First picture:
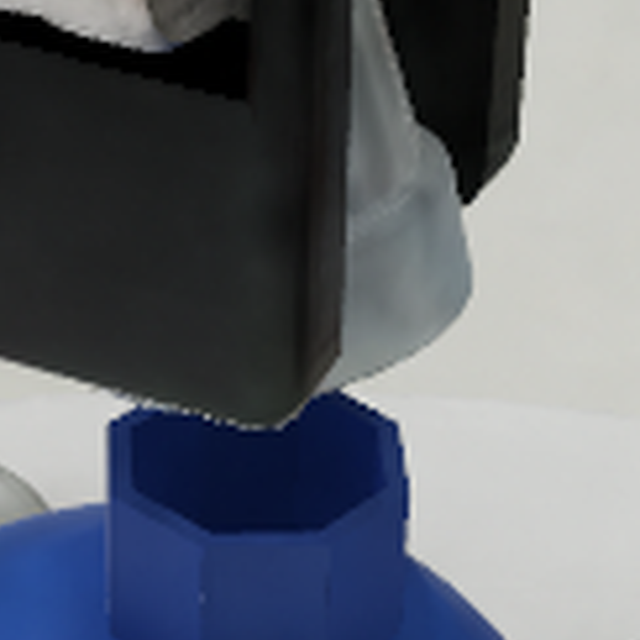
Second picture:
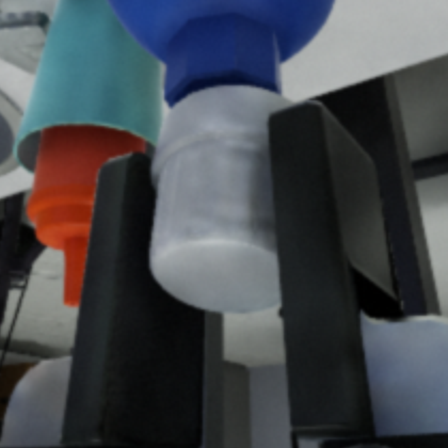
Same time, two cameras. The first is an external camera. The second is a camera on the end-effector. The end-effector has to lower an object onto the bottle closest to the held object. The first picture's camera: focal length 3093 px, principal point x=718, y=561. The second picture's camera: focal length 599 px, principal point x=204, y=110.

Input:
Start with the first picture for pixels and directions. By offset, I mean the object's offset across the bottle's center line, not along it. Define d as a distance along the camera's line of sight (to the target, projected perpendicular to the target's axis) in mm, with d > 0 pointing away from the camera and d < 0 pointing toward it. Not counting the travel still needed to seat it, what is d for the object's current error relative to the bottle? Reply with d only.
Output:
3
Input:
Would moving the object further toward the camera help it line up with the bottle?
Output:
Yes
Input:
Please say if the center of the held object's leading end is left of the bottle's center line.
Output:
No
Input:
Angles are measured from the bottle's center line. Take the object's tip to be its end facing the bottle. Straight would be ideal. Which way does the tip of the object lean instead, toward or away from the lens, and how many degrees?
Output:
Toward the lens, 8°
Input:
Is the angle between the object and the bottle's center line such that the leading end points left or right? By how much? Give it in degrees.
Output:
Right, 15 degrees
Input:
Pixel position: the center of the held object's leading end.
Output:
x=278, y=321
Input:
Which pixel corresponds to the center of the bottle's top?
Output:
x=259, y=456
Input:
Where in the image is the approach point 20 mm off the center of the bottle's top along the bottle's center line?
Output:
x=272, y=177
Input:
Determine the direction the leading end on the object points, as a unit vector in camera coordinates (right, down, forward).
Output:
[0.15, 0.85, 0.50]
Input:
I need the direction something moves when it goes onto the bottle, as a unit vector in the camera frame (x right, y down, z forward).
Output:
[-0.13, 0.79, 0.60]
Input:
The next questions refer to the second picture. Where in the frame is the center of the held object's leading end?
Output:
x=240, y=143
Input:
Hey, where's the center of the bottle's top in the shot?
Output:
x=224, y=103
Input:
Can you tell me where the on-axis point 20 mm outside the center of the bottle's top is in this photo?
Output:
x=225, y=220
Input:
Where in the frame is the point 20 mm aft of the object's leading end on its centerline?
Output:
x=224, y=254
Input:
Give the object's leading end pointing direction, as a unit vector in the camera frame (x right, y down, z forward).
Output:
[0.14, -0.68, 0.72]
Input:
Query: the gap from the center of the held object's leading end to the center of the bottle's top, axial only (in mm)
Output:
8 mm
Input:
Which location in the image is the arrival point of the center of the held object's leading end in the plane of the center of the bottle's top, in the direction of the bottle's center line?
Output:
x=238, y=98
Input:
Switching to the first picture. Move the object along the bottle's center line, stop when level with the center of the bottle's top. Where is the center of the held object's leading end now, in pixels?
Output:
x=273, y=431
